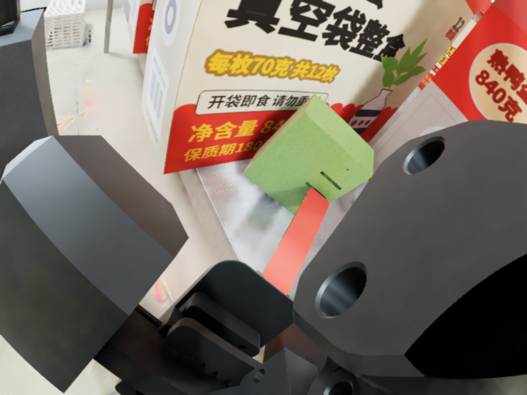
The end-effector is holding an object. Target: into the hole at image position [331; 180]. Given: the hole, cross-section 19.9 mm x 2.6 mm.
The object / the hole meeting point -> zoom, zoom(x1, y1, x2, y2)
zoom(240, 140, 380, 280)
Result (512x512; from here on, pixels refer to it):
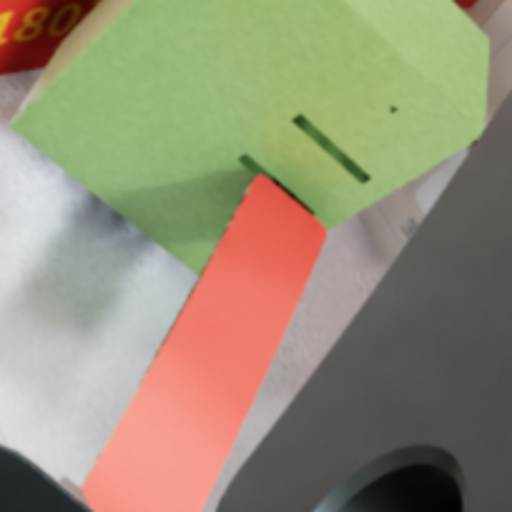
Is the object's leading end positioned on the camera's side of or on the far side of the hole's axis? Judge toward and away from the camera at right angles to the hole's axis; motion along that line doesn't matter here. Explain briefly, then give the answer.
Leading end at [292, 202], hole at [332, 149]
Gap along the axis ≈ 3.9 mm
Pushed straight in, it lands at [296, 189]
Its miss has a component of 48.2 px away from the camera
Scale that way ≈ 3.77 px/mm
Offset = 48.2 / 3.77 = 12.8 mm
Answer: Far side
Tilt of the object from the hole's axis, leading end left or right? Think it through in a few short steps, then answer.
Leading end at [292, 202]
50 mm back along its center line: [198, 391]
If it were straight, that would be at [229, 404]
The difference has a component of 33.7 px left
At about 6.0 px/mm, that's 33.7 / 6.0 = 5.6 mm
Its rear end leans asin(5.6 / 50) = 6° that way, so its leading end points right
Answer: Right
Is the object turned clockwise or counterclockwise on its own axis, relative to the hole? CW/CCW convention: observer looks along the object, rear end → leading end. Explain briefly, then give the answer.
Across its leading end, its midline runs from [257, 173] to [326, 231]
Matched to the hole, that would run from [260, 170] to [323, 233]
So it's rolled about 6° counterclockwise
Answer: Counterclockwise
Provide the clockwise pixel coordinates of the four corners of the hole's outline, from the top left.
[291, 120], [300, 113], [372, 178], [362, 184]
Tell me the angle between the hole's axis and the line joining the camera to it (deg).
41°
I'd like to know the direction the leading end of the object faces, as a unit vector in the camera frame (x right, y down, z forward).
[0.45, -0.63, 0.63]
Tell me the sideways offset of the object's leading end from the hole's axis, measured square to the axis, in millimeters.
13.6 mm
